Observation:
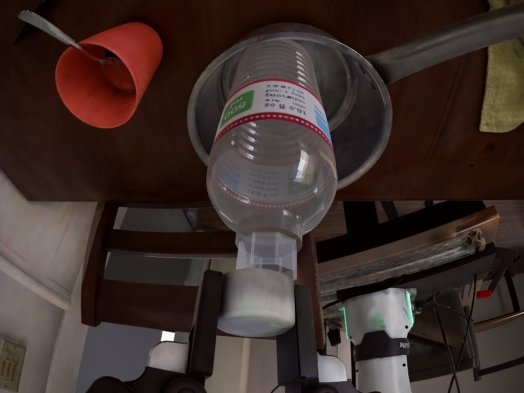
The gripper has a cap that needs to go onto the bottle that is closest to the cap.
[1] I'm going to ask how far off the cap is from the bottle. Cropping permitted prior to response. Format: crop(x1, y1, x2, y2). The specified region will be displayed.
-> crop(160, 200, 320, 360)
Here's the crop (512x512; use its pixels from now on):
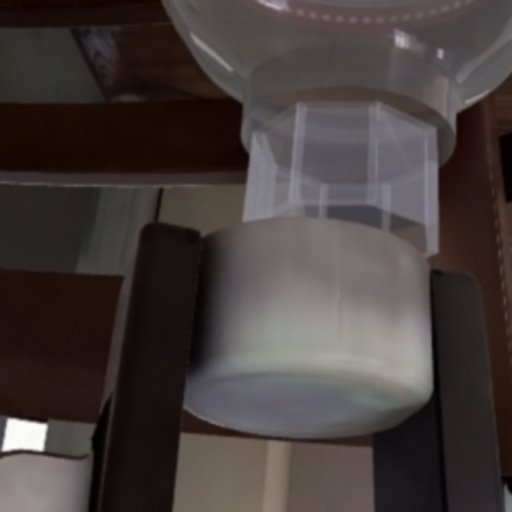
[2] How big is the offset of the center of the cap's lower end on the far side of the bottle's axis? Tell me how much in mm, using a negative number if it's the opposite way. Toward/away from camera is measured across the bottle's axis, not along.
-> 1.5
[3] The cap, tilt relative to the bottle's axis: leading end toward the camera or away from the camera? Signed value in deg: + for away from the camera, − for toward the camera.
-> 6.4
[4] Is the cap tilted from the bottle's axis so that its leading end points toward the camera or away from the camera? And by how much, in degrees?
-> Away, 6.4 degrees
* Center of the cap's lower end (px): (305, 276)
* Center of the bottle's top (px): (343, 239)
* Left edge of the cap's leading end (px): (181, 270)
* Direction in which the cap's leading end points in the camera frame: [0.01, -0.70, 0.71]
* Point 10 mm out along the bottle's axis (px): (339, 317)
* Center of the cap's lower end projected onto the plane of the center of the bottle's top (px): (308, 242)
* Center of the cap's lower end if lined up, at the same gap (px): (341, 274)
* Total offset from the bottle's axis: 4.5 mm
